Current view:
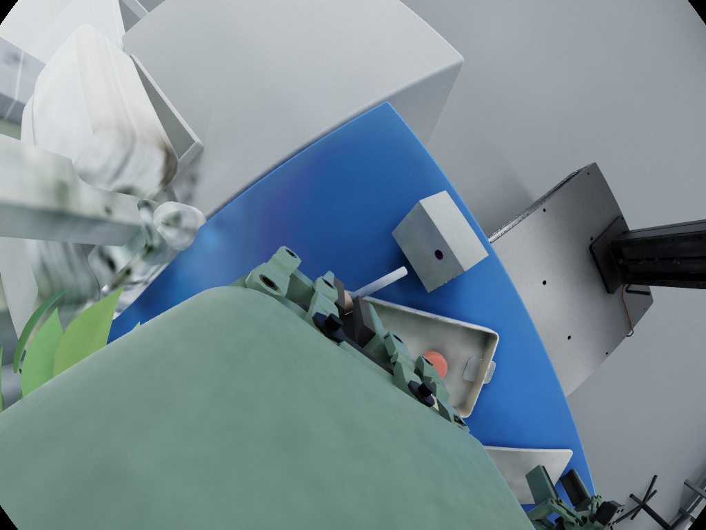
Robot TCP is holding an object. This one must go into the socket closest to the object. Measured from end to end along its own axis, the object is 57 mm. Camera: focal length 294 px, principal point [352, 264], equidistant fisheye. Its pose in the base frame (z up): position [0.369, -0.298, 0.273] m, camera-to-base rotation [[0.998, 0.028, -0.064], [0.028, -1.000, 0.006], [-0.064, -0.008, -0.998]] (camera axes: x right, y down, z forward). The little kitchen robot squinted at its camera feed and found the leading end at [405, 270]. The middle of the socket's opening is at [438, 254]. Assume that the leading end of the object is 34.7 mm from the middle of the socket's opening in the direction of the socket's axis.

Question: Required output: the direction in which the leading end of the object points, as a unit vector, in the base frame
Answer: [0.85, 0.46, -0.23]
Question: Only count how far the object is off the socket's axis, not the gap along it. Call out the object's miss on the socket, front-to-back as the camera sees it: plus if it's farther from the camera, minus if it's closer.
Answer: -4.2 mm
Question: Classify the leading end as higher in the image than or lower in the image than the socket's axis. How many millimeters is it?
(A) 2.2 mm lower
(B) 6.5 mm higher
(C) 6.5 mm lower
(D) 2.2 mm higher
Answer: D
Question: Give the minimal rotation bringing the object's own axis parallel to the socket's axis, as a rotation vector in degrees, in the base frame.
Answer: [-7, 12, 0]
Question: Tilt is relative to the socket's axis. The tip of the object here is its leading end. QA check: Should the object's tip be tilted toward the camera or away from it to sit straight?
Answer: The tip should be tilted 14.2° away from the camera.
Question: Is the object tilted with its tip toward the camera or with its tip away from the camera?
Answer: It's tilted 14.2° with its tip toward the camera.
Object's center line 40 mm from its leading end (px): [351, 298]
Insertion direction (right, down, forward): [0.82, -0.40, 0.42]
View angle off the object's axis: 70.9 deg
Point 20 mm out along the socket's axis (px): [419, 265]
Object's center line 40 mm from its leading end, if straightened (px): [355, 297]
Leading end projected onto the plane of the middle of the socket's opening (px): [440, 250]
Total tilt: 14.2 deg
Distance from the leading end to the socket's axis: 4.8 mm
